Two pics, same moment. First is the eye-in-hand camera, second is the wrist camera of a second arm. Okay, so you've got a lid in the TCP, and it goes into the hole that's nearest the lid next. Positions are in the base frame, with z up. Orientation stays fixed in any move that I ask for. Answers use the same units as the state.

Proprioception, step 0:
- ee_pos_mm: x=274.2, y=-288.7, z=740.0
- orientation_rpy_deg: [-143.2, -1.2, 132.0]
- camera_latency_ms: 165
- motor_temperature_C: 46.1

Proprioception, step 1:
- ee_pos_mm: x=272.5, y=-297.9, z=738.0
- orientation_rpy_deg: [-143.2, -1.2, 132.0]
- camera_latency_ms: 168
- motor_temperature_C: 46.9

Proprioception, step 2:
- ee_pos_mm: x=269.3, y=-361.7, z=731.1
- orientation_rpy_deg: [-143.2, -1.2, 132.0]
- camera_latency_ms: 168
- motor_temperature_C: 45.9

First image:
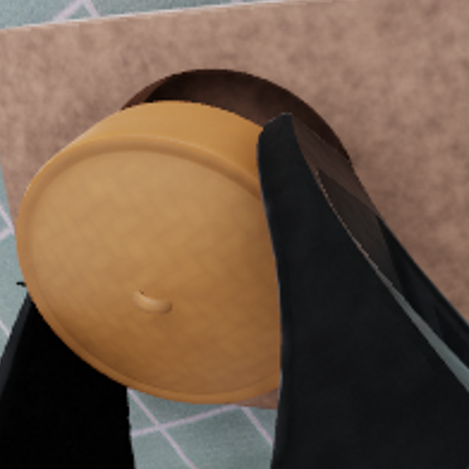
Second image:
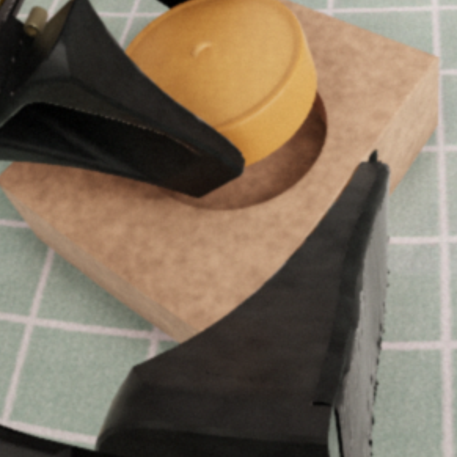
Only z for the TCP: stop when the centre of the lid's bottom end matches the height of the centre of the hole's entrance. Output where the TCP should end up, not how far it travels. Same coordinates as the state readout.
x=269.3, y=-361.7, z=719.3
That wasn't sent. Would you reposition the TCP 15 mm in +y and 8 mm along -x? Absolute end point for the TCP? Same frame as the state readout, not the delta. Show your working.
Now at x=269.3, y=-361.7, z=731.1
Move by x=-8.0, y=15.0, z=0.0
x: 269.3 - 8.0 = 261.3
y: -361.7 + 15.0 = -346.7
z: 731.1 + 0.0 = 731.1
Answer: x=261.3, y=-346.7, z=731.1
